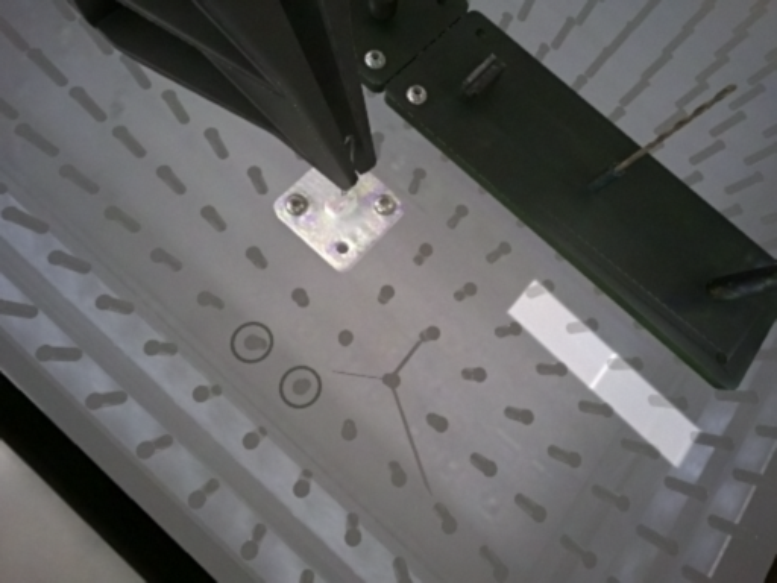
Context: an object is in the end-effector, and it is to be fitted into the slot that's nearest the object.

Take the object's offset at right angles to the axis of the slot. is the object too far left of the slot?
no
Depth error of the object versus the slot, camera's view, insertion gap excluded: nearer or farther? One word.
farther
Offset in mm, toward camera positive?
-2 mm
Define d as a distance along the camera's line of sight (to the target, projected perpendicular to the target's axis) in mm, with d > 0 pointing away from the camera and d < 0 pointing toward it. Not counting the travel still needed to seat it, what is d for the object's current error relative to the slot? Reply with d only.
2
